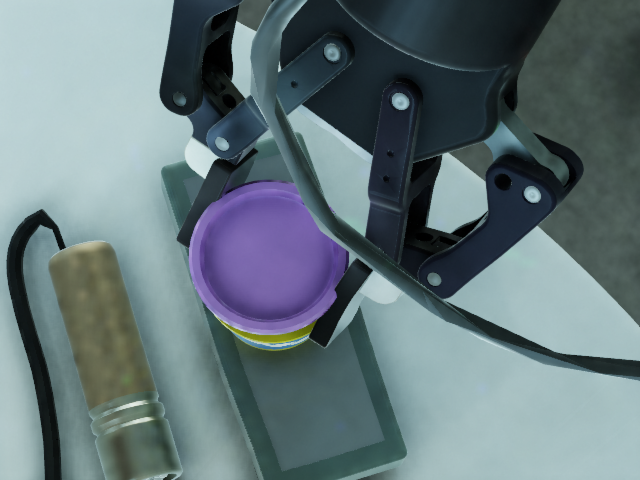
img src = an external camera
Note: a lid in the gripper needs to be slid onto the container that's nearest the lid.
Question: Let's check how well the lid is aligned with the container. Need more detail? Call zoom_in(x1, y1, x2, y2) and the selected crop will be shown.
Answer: zoom_in(80, 90, 390, 400)
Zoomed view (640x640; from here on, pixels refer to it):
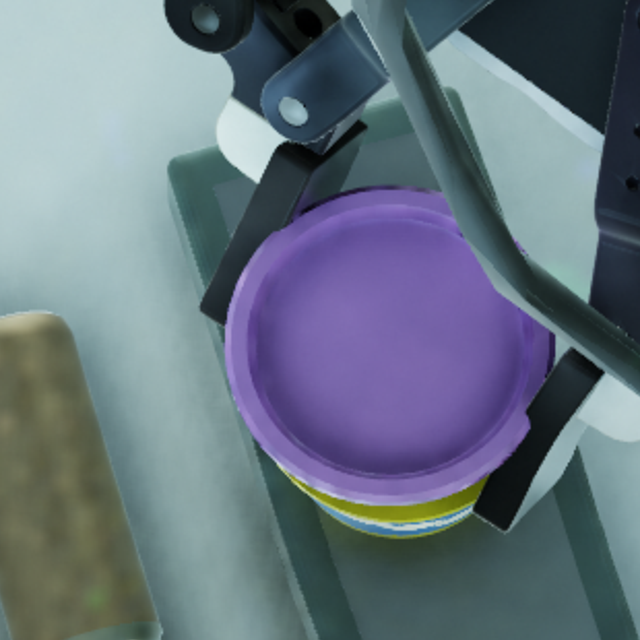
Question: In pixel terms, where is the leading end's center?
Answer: (390,347)
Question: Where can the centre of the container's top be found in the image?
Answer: (398,377)
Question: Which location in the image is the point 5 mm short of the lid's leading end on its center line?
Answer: (390,341)
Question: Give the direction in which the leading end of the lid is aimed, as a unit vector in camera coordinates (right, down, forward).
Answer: [-0.02, 0.20, 0.98]
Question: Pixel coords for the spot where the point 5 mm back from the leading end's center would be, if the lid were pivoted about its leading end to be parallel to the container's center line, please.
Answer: (390,340)
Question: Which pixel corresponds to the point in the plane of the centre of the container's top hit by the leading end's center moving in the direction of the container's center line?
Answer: (390,377)
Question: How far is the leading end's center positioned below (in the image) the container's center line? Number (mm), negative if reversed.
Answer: +0.1
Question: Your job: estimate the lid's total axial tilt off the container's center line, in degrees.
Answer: 3 degrees
